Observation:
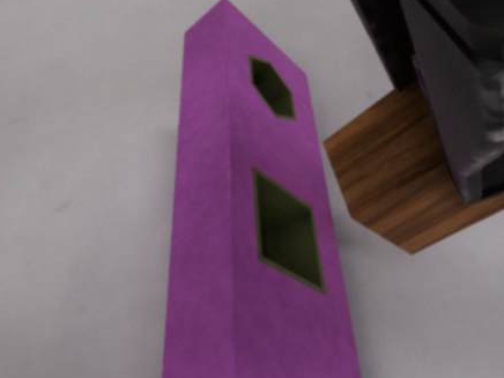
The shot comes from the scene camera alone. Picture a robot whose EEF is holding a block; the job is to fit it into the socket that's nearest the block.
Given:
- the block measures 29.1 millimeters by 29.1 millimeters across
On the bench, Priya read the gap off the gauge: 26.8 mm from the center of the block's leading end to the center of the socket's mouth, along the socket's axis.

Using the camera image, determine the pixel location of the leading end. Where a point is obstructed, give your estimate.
x=365, y=197
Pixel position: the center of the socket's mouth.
x=288, y=230
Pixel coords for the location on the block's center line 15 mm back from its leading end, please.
x=413, y=168
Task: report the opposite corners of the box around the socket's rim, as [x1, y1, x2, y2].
[256, 172, 321, 288]
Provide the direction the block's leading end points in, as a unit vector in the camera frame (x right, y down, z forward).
[-0.62, 0.54, 0.57]
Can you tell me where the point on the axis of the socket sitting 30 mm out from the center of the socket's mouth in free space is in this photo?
x=375, y=193
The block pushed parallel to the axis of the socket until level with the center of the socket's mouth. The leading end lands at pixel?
x=289, y=229
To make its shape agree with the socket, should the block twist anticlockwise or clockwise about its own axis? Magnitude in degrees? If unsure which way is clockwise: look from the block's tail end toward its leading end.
0 degrees
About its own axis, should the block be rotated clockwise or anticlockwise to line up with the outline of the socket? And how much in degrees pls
0 degrees
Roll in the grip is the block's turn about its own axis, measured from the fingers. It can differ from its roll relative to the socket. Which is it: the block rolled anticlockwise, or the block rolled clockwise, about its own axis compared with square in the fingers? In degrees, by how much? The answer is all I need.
9 degrees clockwise
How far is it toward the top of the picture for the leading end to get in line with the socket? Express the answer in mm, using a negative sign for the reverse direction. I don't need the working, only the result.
-0.1
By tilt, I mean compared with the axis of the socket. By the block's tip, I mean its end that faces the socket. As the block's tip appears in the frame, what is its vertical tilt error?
Tip tilted down
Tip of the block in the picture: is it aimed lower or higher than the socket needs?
lower
